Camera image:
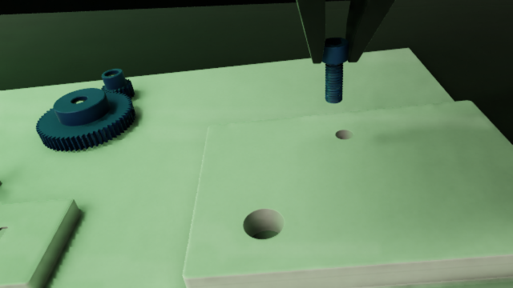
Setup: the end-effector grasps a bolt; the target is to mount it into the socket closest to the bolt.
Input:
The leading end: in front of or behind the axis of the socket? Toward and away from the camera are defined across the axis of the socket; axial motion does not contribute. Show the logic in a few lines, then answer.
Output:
Leading end at [333, 99], socket at [344, 134]
Gap along the axis ≈ 23.5 mm
Pushed straight in, it lands at [333, 139]
Its miss has a component of 4.8 px toward the viewer
Scale that way ≈ 1.08 px/mm
Offset = 4.8 / 1.08 = 4.4 mm
Answer: in front
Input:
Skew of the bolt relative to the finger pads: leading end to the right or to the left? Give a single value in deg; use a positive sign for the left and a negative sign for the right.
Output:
-4
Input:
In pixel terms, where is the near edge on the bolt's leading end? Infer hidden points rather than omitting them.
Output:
[333, 103]
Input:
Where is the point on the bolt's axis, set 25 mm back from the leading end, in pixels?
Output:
[334, 50]
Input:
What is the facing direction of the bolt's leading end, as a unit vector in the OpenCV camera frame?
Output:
[0.10, 0.82, 0.56]
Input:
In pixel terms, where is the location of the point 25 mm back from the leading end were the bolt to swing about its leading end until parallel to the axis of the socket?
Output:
[333, 50]
